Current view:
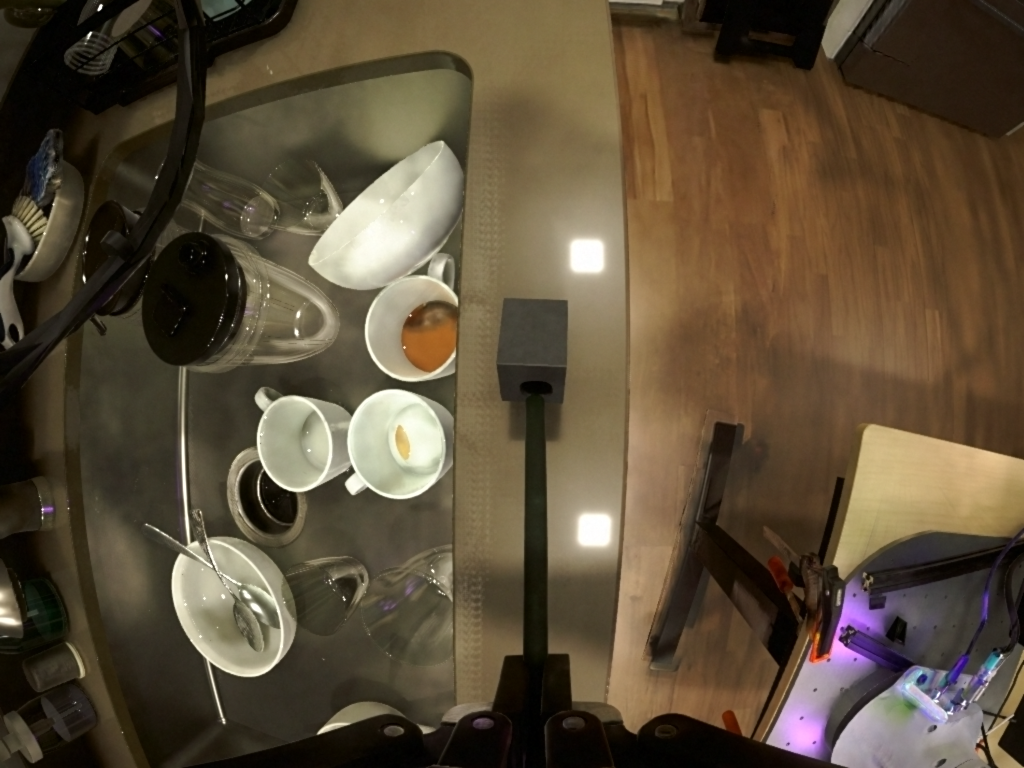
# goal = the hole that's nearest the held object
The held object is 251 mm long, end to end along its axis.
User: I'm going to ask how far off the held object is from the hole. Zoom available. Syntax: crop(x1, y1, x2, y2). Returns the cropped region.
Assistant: crop(500, 340, 600, 440)
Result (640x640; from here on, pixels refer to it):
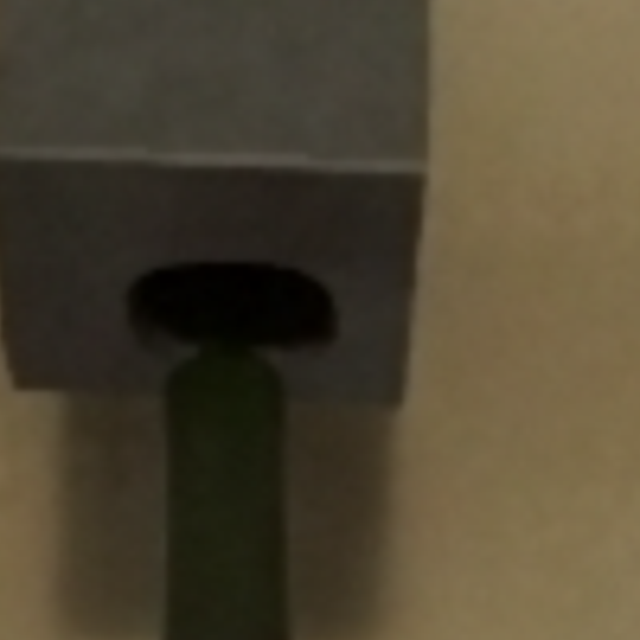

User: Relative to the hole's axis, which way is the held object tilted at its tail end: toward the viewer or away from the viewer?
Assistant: Toward

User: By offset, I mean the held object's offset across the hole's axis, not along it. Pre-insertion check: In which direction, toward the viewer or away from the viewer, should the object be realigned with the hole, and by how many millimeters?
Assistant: Toward the viewer, 3 mm

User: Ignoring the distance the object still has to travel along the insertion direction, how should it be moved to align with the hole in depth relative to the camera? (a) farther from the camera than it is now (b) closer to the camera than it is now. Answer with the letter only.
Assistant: b

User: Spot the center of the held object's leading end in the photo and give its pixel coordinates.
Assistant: (224, 382)

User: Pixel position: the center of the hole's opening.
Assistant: (231, 317)

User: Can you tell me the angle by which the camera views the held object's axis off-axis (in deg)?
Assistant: 49°

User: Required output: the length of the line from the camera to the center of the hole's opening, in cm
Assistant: 18.6 cm

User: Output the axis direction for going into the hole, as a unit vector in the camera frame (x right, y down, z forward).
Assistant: [0.08, -0.86, 0.51]

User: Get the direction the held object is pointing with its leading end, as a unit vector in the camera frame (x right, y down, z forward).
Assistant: [0.02, -0.73, 0.68]

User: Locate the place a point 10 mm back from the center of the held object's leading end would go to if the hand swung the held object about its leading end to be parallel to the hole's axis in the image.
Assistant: (215, 526)

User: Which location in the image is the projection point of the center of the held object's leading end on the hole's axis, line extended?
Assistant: (229, 358)

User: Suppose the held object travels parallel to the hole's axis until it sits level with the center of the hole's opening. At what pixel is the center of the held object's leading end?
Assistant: (227, 342)
